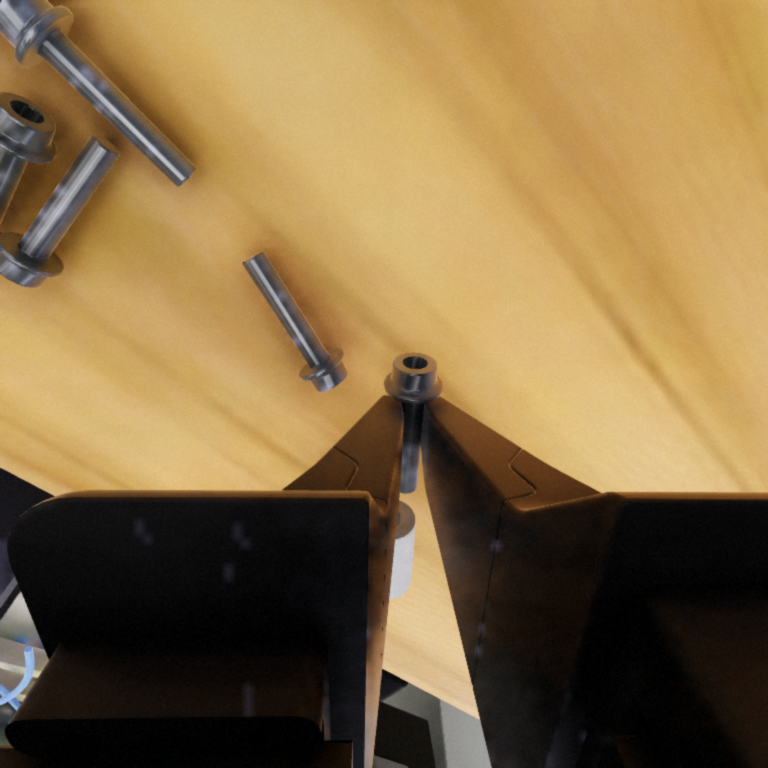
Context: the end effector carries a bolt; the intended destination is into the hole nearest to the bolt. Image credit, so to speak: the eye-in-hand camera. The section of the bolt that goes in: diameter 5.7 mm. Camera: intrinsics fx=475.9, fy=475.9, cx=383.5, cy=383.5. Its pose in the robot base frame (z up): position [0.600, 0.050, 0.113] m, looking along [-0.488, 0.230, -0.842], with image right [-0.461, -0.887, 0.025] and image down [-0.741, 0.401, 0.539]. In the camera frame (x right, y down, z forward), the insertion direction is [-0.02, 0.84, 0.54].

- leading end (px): x=405, y=486
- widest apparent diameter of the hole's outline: 26 px
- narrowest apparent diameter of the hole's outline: 20 px
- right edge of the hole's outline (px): x=401, y=519
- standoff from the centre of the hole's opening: 10.1 mm
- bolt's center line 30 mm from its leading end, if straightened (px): x=411, y=387
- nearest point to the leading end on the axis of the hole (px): x=389, y=490
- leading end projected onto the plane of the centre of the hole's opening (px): x=403, y=513

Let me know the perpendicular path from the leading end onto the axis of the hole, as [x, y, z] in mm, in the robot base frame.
[2.0, 3.6, 1.5]

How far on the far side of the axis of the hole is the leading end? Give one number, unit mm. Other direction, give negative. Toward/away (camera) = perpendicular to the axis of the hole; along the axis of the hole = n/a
+1.8

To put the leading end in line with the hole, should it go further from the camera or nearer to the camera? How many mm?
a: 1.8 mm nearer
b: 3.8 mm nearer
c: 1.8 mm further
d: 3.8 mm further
a

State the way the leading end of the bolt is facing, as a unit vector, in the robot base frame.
[-0.87, 0.49, 0.00]

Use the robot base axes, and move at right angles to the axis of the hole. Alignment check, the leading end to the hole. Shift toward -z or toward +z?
+z

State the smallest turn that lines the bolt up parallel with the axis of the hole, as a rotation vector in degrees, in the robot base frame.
[0, 0, 1]
